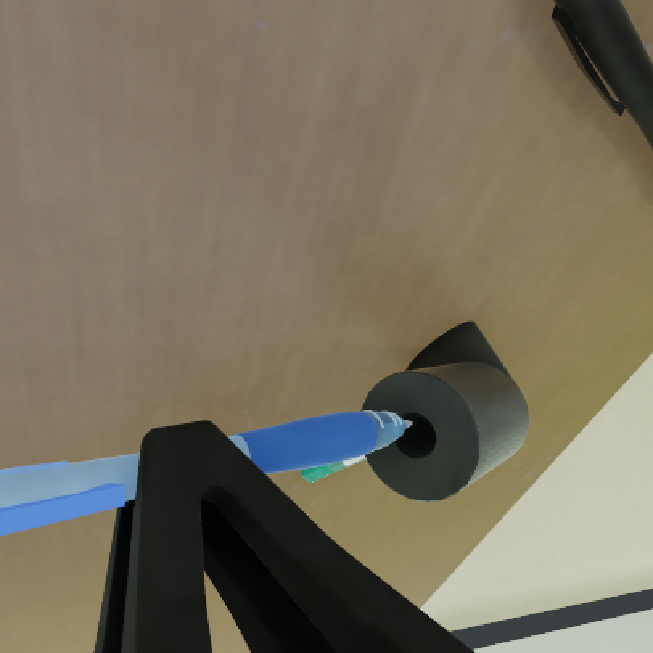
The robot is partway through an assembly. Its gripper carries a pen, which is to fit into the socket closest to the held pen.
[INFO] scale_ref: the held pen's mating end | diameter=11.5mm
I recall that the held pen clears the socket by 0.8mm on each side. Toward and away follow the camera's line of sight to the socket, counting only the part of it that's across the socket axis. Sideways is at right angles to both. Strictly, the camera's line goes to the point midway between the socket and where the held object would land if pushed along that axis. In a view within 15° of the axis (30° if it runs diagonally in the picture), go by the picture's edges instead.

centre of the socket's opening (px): [414, 435]
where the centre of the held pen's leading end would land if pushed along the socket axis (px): [425, 418]
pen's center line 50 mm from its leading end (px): [262, 451]

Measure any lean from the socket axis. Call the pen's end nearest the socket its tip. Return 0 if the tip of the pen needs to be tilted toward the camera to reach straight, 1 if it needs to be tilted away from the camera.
1

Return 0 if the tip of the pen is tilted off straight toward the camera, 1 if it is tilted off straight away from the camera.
0
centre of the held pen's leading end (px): [411, 423]
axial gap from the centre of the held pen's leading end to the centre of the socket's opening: 9.3 mm

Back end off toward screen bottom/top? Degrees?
Toward screen top, 5°

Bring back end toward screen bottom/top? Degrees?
Toward screen bottom, 5°
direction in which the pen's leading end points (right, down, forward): [0.81, 0.03, 0.59]

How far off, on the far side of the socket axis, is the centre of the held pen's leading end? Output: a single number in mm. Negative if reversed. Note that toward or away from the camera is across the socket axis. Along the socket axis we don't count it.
-5.3
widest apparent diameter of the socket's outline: 48 px
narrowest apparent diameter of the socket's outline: 41 px
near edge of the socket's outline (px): [434, 428]
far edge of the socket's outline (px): [395, 442]
